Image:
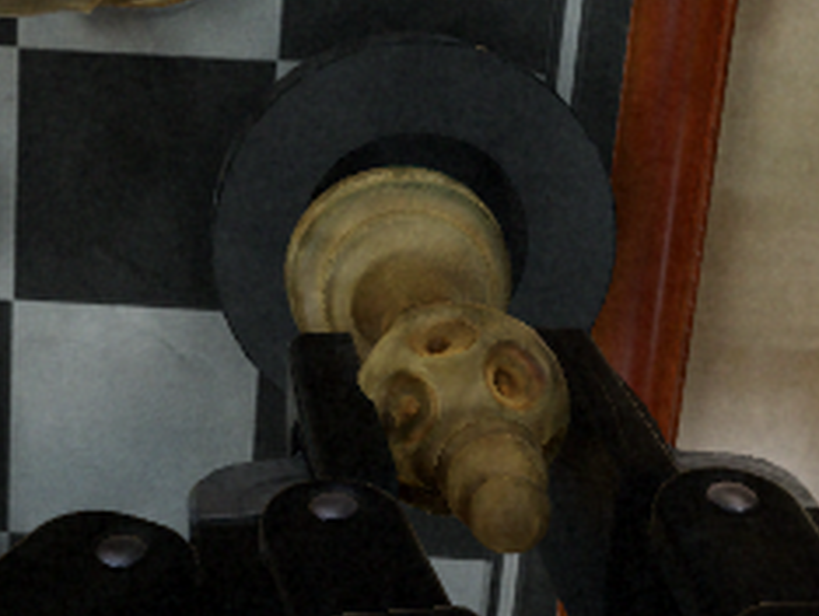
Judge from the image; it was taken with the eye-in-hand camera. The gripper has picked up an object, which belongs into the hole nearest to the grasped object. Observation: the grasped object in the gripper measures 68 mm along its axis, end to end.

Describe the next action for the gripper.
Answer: Tilt the object's tail end 4° to the left and 8° toward the top of the picture, pivoting on its leading end. Move the object 5.2 mm to the right. Then slide it straight in.
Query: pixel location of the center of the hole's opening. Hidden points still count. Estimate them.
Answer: (413,246)
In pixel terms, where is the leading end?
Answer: (392,269)
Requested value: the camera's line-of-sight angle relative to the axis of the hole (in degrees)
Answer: 13
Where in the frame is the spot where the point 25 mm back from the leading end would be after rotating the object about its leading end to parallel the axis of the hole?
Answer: (413,315)
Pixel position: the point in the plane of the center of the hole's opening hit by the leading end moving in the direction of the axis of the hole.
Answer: (377,236)
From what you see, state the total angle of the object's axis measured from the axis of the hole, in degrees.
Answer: 9
